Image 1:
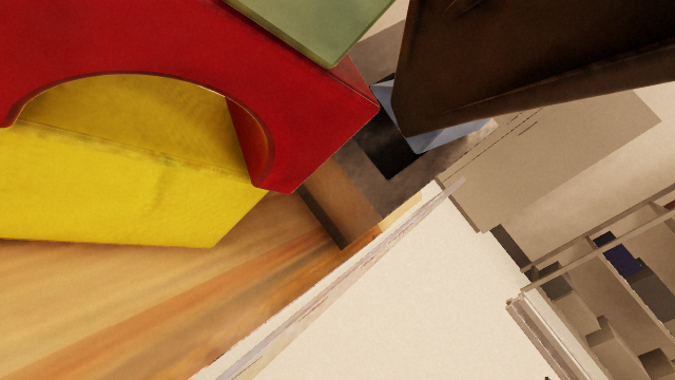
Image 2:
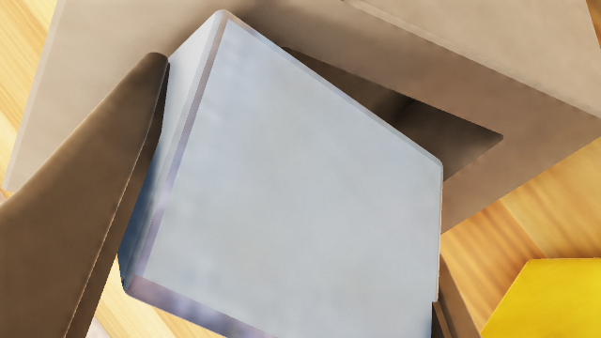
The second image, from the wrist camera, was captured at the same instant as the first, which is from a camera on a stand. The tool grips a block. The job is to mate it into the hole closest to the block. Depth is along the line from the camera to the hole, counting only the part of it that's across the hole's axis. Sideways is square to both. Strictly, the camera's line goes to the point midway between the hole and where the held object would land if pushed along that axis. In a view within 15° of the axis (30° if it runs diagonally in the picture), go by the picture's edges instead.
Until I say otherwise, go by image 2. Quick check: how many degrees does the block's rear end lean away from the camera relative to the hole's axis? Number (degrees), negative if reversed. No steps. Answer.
-0.4

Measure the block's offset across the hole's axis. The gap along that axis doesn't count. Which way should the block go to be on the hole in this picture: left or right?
right

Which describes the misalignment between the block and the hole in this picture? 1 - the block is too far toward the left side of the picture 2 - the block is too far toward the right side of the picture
1

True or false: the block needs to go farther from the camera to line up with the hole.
True

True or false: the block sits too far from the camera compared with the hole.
False

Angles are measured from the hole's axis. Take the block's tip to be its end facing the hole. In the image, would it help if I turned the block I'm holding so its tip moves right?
No

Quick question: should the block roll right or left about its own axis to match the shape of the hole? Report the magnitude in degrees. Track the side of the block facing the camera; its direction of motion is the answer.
Left, 10.2 deg

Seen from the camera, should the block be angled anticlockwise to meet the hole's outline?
Yes

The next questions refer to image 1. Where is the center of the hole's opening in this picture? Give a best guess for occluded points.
(391, 122)

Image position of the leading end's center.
(424, 110)

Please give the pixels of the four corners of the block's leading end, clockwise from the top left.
(368, 87), (431, 71), (477, 132), (415, 157)

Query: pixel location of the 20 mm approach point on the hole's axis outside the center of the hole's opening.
(418, 86)

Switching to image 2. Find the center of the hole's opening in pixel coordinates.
(333, 159)

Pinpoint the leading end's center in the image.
(264, 139)

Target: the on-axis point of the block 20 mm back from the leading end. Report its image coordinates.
(221, 302)

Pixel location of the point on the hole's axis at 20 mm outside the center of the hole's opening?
(333, 309)

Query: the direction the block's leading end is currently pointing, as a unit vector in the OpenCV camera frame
[0.18, -0.82, 0.55]

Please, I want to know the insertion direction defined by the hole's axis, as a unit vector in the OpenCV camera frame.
[0.03, -0.83, 0.55]

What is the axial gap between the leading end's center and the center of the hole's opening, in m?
0.0031 m

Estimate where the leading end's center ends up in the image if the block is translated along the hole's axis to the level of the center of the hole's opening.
(266, 117)

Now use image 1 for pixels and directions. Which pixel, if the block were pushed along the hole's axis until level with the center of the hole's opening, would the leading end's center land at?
(420, 115)
